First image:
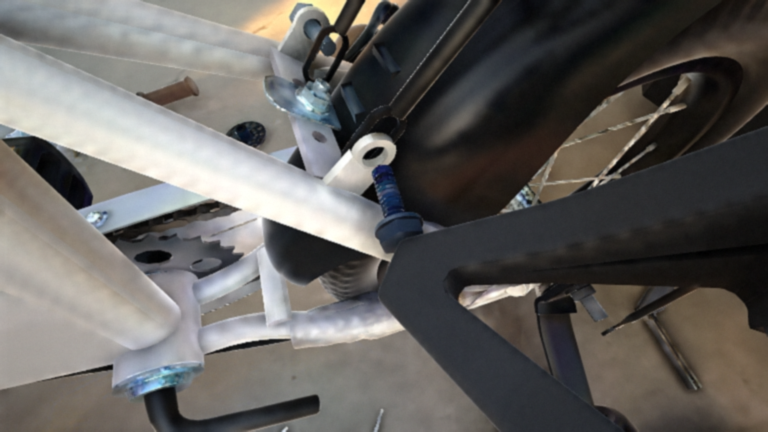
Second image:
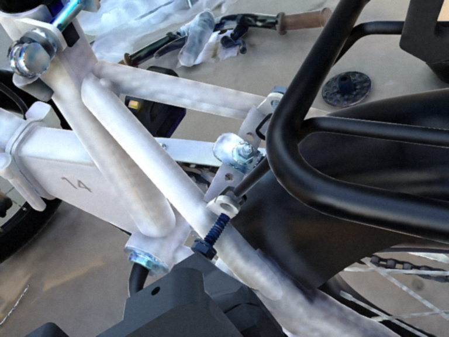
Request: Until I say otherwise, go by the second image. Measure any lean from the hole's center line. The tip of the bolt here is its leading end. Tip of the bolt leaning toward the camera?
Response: Yes
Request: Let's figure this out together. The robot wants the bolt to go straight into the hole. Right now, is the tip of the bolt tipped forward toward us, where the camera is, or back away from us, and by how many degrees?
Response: Forward toward us, 5 degrees.
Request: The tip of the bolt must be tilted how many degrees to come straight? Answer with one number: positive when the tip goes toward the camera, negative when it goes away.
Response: -5°
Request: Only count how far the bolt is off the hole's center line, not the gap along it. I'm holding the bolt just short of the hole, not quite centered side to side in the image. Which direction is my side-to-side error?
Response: Rightward.
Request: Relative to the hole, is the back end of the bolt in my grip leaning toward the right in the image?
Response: No
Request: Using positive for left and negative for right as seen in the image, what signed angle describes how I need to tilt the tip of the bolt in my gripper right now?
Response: 7°
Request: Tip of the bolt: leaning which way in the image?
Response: Right
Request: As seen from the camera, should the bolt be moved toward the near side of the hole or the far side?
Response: near
